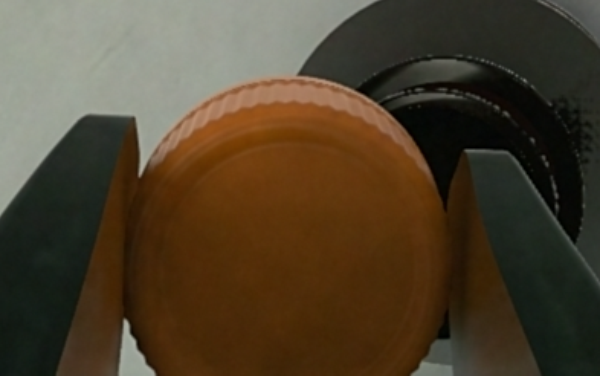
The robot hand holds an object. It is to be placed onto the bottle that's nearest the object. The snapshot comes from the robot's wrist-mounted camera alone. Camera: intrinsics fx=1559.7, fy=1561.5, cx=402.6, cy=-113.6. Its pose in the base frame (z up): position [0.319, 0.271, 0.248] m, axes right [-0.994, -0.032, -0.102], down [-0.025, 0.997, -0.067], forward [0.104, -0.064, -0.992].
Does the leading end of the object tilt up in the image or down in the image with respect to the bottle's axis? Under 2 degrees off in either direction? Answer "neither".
up
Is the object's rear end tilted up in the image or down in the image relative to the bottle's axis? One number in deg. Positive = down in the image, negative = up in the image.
3
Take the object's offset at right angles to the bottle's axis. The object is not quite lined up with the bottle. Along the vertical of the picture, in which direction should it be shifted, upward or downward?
Upward
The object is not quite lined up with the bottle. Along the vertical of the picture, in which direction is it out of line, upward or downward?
Downward
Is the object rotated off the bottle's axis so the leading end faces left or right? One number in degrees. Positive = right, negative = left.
-11
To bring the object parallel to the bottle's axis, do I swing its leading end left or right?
right
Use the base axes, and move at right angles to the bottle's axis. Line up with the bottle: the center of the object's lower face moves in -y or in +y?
-y
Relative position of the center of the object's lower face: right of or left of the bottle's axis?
left
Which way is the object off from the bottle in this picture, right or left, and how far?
Left, 13.4 mm
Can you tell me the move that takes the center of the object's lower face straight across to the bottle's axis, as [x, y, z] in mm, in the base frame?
[-13.4, -1.4, 0.0]
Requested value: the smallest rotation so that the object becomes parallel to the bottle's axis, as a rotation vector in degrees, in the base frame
[3, 11, 0]
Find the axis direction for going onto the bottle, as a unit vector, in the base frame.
[0.00, 0.00, -1.00]
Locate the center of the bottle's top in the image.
(432, 214)
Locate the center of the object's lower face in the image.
(286, 230)
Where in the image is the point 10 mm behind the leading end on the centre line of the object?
(286, 254)
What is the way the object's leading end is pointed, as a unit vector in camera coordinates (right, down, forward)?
[-0.08, 0.01, 1.00]
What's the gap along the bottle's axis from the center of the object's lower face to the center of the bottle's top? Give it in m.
Hard to tell from nearly end-on: roughly 0.0000 to 0.0110 m. A look from the side would settle it.
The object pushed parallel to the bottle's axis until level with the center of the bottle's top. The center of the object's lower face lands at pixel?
(295, 222)
